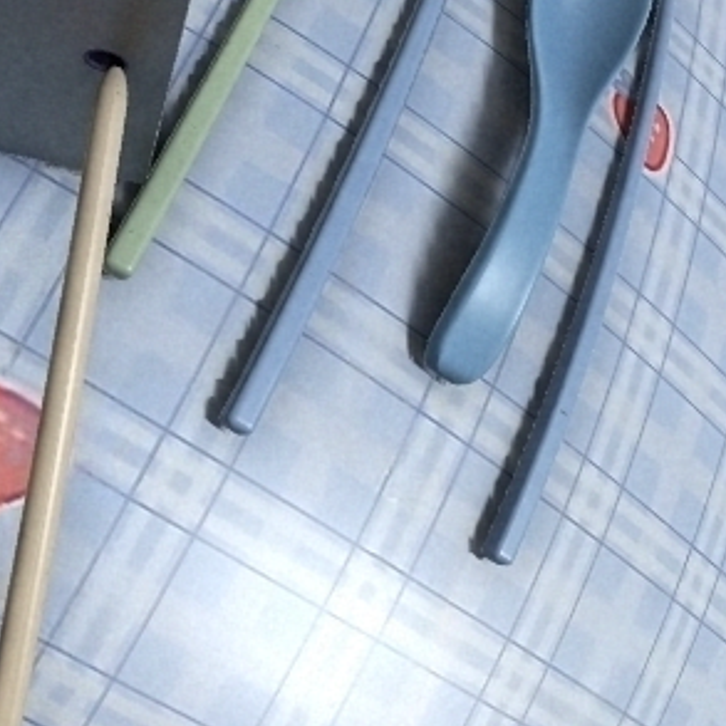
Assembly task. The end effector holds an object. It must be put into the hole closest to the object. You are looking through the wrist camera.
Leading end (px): [116, 66]
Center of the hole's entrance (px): [106, 61]
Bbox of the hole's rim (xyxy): [86, 51, 125, 71]
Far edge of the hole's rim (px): [104, 70]

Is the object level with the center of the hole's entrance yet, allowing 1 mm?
Yes
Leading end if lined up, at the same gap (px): [105, 63]
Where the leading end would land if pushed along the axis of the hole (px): [116, 65]
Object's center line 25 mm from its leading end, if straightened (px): [81, 206]

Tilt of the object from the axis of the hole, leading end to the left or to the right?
Left

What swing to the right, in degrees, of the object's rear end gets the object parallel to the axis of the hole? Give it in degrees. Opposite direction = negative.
-5

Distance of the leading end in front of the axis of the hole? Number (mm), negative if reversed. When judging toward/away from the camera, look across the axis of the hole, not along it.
-0.2

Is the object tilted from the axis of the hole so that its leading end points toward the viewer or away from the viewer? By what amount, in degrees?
Toward, 7 degrees

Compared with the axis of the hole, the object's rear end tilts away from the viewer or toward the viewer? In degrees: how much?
Away, 7 degrees
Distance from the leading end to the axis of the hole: 1.8 mm
